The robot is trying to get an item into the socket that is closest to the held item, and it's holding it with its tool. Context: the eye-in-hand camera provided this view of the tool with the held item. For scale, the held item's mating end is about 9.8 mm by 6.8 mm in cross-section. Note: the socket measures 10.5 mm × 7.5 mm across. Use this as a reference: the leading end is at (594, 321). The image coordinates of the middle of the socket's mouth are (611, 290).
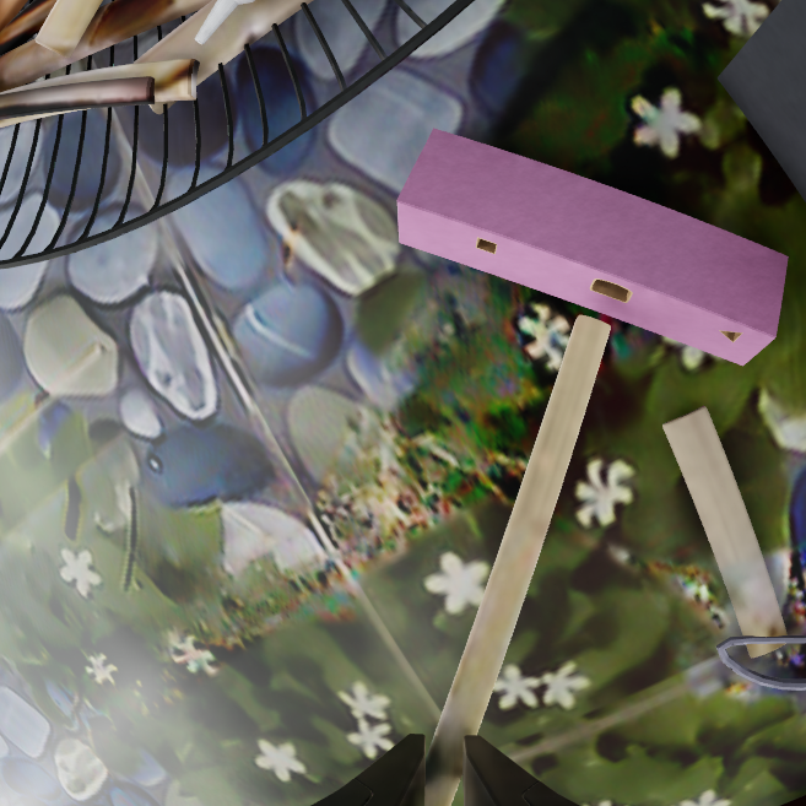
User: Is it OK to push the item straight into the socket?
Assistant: No. Shift the item 2.1 mm to the right and 6.0 mm nearer to the camera. Then push it straight in.
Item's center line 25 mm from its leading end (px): (569, 402)
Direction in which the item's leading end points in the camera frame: [0.33, -0.88, 0.35]
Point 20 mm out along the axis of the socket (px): (592, 353)
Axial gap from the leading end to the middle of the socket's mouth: 7.9 mm
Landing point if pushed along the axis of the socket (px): (601, 298)
